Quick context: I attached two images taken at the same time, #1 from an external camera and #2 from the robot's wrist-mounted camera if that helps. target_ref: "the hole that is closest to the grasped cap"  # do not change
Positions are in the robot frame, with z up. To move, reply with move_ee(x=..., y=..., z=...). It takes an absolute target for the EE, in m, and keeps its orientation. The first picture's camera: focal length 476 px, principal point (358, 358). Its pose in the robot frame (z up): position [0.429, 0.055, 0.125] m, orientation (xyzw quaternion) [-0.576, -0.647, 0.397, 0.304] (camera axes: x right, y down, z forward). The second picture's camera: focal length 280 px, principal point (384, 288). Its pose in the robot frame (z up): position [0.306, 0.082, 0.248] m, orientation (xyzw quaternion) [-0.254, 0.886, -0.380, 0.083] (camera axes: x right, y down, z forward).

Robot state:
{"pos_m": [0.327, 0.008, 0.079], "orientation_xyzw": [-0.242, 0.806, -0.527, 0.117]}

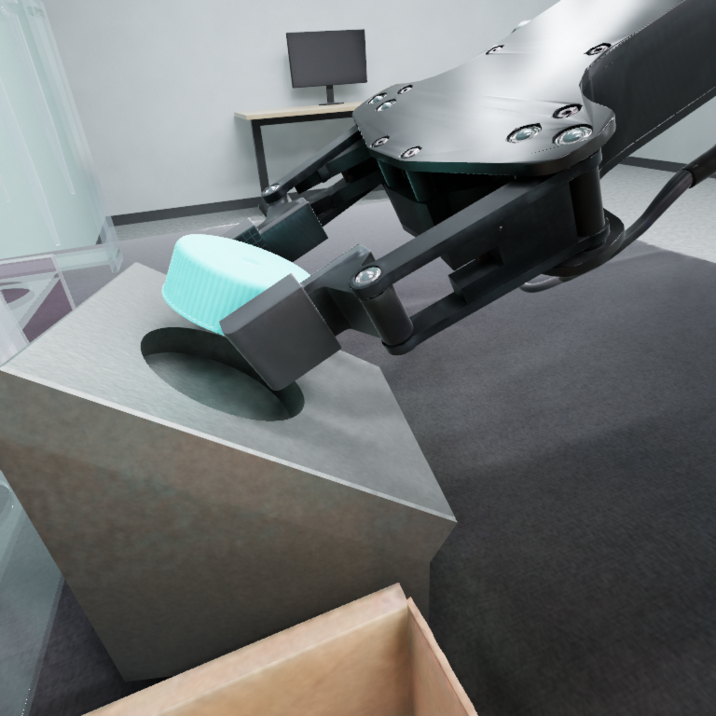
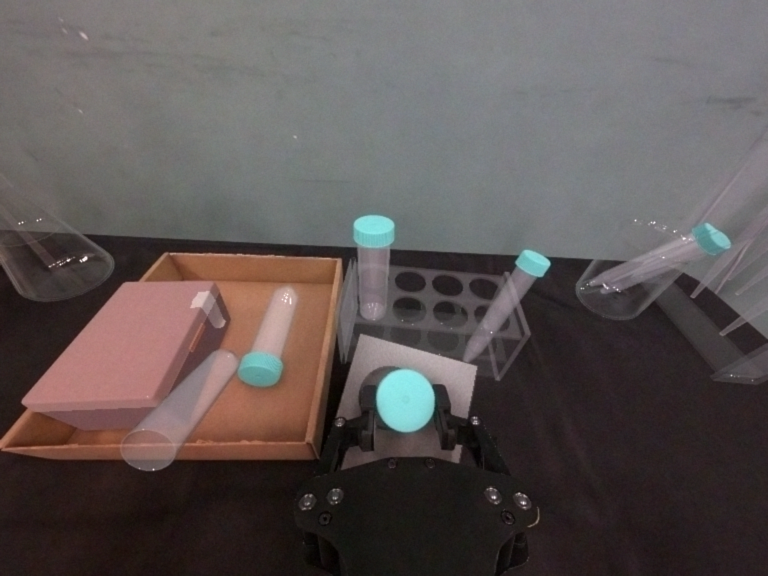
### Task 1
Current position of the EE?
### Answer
[0.327, 0.008, 0.079]

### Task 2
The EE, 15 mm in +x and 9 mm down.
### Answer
move_ee(x=0.342, y=0.008, z=0.070)
